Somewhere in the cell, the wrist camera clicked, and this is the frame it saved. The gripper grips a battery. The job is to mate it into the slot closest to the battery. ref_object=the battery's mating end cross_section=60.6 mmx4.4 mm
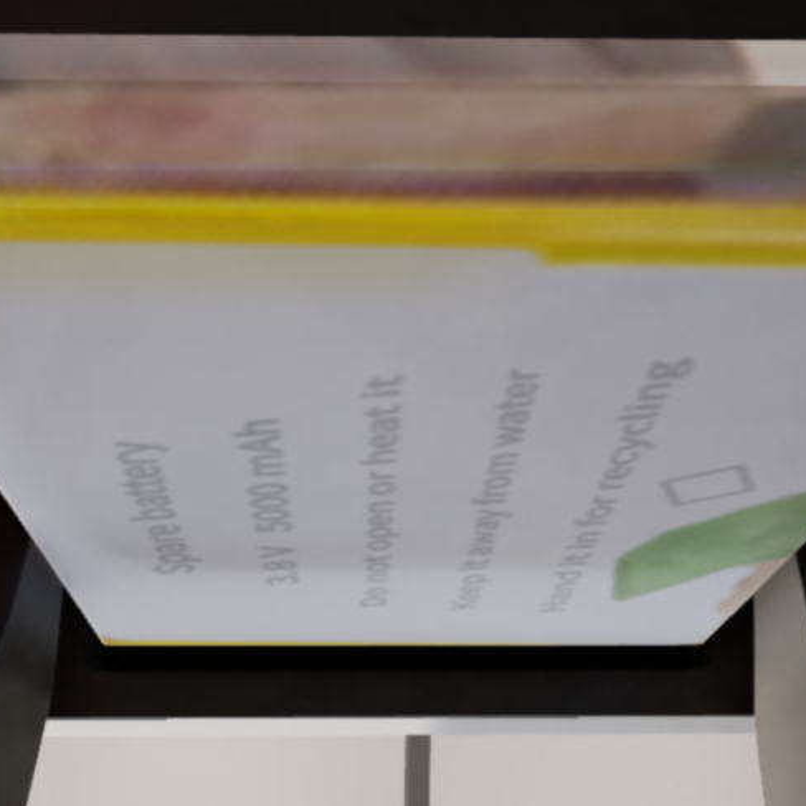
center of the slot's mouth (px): (397, 628)
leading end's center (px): (401, 628)
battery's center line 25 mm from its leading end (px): (411, 552)
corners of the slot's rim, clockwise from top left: (84, 587), (712, 584), (715, 669), (82, 671)
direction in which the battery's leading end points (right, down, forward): [0.00, 0.27, 0.96]
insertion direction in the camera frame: [0.01, 0.14, 0.99]
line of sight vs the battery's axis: 15 degrees
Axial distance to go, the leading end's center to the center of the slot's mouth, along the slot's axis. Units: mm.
Unclear from nearly end-on: probably 0 to 13 mm. A side view would help.
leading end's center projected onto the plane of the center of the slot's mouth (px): (401, 631)
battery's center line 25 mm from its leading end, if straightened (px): (409, 590)
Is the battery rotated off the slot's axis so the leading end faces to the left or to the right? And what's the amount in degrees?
0 degrees
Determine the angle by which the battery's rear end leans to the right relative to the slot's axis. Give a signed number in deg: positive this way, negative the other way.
0
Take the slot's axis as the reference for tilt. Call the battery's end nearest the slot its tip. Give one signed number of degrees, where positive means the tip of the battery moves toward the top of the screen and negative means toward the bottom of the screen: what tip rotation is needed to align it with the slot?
8
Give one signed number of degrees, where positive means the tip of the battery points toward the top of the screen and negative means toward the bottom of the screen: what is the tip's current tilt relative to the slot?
-8
